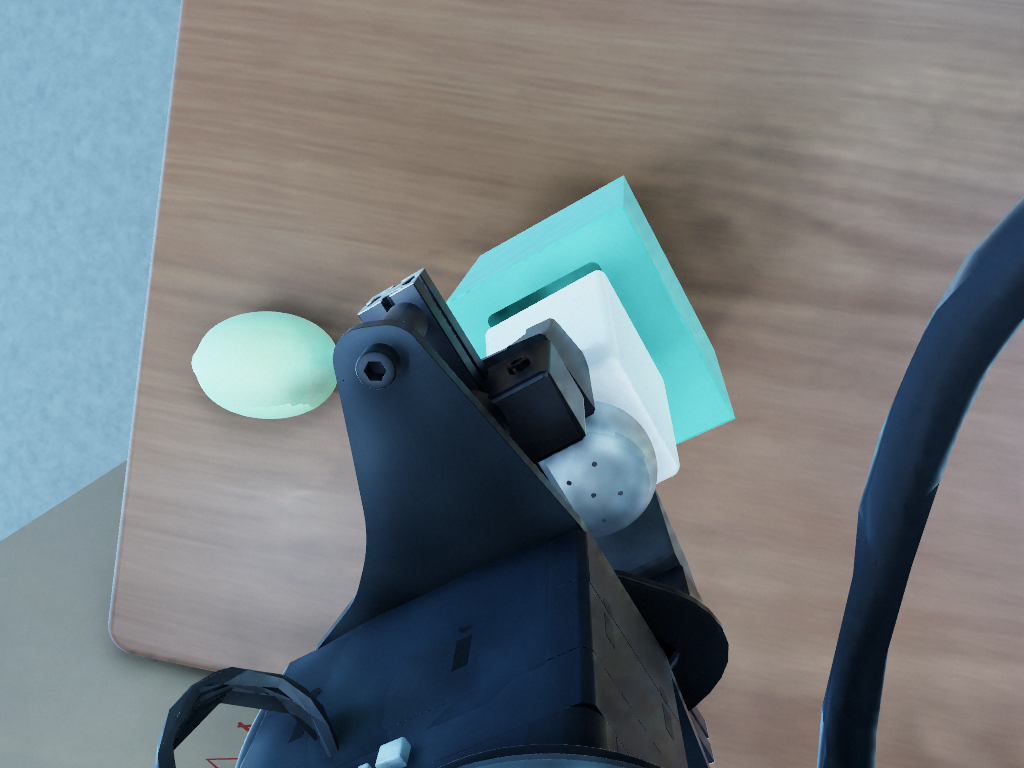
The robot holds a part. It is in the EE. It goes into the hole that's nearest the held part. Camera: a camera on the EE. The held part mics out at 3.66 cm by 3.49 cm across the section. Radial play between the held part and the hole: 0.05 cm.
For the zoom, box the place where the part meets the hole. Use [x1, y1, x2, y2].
[410, 100, 850, 540]
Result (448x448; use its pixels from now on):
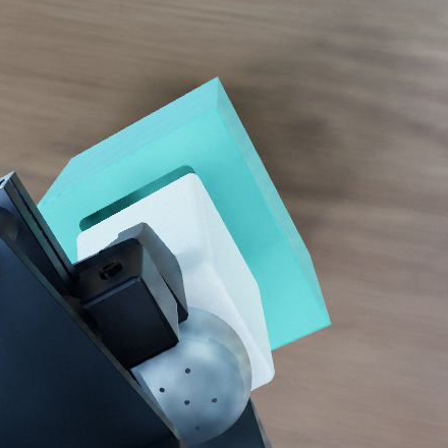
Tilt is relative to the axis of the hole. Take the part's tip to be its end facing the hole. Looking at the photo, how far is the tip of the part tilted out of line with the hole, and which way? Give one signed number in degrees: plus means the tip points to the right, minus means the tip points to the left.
-5°
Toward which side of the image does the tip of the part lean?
Left
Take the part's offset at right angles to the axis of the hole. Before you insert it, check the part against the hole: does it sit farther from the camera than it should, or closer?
Closer
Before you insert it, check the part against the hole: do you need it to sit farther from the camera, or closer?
Farther
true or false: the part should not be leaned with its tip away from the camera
true
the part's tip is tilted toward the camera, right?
no
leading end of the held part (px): (167, 262)
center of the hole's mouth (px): (164, 249)
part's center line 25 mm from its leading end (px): (172, 298)
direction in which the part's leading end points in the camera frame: [0.03, -0.36, 0.93]
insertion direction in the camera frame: [0.13, -0.38, 0.92]
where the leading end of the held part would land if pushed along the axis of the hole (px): (171, 240)
